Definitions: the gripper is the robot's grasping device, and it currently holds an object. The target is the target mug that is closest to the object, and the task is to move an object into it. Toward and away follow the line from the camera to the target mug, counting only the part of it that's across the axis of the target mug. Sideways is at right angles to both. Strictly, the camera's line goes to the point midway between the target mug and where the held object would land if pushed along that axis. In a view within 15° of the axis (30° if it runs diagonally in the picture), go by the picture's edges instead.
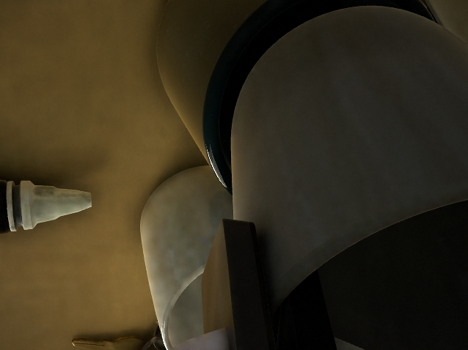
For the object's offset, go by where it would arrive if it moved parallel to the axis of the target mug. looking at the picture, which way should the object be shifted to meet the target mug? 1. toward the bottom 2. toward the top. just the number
1
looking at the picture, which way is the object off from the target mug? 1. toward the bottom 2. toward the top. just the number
2
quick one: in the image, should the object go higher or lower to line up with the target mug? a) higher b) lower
b
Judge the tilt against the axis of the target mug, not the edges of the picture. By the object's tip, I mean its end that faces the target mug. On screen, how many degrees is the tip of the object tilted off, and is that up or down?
15°, up
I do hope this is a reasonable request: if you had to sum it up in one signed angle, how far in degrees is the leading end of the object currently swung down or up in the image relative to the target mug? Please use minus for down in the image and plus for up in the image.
+15°
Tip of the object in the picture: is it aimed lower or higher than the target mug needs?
higher
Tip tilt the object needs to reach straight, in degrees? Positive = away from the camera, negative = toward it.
-2°
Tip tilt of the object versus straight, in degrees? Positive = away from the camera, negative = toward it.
+2°
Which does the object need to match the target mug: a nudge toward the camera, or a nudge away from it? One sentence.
It needs a nudge away from the camera.
